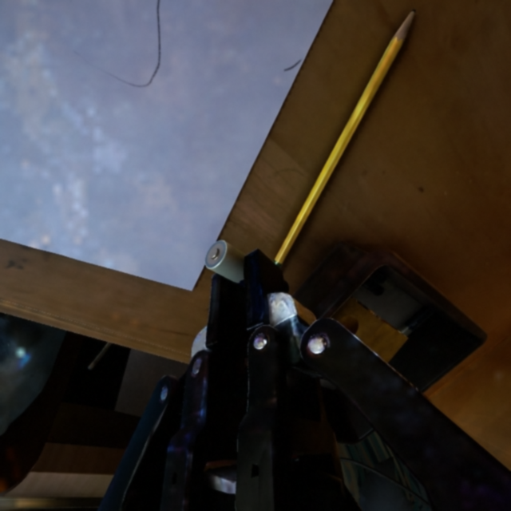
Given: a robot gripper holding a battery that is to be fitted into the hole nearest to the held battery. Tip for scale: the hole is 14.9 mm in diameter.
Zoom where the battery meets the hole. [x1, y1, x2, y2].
[180, 140, 400, 360]
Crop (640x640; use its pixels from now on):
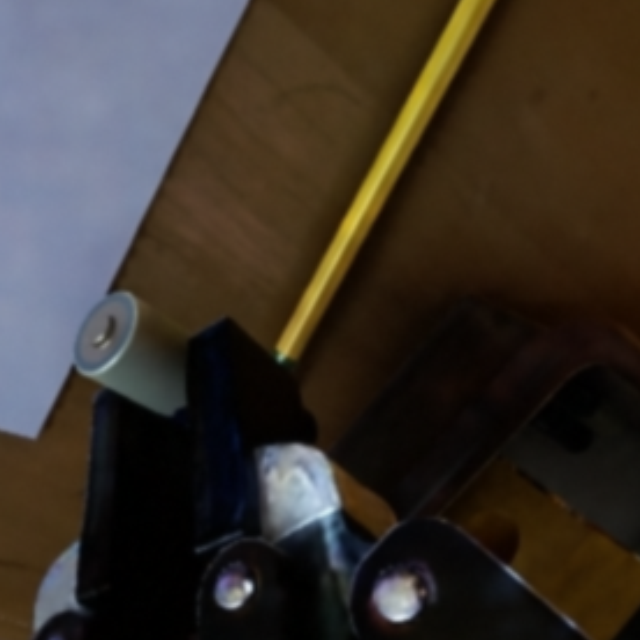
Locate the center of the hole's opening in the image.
(488, 541)
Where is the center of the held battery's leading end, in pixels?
(288, 438)
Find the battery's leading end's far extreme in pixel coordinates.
(265, 425)
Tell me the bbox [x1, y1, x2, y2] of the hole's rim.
[460, 509, 519, 574]
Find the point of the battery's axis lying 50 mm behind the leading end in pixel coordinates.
(99, 329)
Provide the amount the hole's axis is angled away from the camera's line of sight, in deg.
38°
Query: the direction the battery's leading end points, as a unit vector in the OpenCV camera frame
[0.63, 0.43, 0.65]
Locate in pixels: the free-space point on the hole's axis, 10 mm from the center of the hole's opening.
(461, 525)
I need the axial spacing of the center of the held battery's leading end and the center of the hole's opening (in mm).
56.9 mm
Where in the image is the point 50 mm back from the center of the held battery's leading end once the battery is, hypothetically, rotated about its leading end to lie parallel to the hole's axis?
(69, 317)
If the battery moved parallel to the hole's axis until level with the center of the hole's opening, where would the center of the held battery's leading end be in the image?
(464, 536)
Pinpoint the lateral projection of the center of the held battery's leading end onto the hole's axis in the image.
(310, 439)
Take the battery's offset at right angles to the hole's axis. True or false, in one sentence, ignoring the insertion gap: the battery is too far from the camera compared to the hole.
True, it is too far from the camera.
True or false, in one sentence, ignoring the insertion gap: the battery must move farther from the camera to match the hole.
False, it must not move farther from the camera.
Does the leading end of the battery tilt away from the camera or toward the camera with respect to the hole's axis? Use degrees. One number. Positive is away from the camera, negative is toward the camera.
14
